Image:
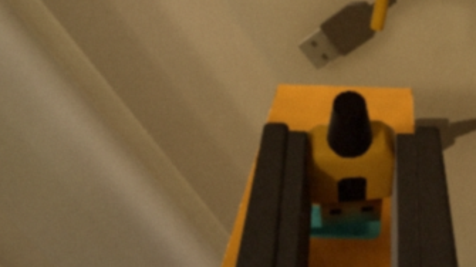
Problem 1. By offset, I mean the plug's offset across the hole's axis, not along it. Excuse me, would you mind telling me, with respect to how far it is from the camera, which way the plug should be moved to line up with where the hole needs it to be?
Farther from the camera
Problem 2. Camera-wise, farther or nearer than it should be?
Nearer
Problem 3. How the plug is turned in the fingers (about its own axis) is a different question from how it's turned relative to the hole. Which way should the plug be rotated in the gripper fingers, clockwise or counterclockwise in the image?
Clockwise
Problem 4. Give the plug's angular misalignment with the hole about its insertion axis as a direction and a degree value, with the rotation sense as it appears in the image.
anticlockwise 8 deg
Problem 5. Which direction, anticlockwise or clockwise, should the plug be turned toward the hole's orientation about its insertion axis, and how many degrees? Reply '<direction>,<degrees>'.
clockwise,8
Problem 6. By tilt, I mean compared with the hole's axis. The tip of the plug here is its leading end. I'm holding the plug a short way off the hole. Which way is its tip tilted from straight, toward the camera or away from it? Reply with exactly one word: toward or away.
away
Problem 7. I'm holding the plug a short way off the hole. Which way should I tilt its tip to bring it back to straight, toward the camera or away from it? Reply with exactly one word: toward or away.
toward
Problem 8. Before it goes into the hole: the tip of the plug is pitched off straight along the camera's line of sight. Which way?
Away from the lens
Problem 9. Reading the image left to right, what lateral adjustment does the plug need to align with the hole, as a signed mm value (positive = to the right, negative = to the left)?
-5.1 mm
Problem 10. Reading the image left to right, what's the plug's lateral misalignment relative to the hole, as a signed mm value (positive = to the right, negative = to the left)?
+5.1 mm
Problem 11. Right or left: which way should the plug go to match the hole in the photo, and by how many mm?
Left, 5.1 mm
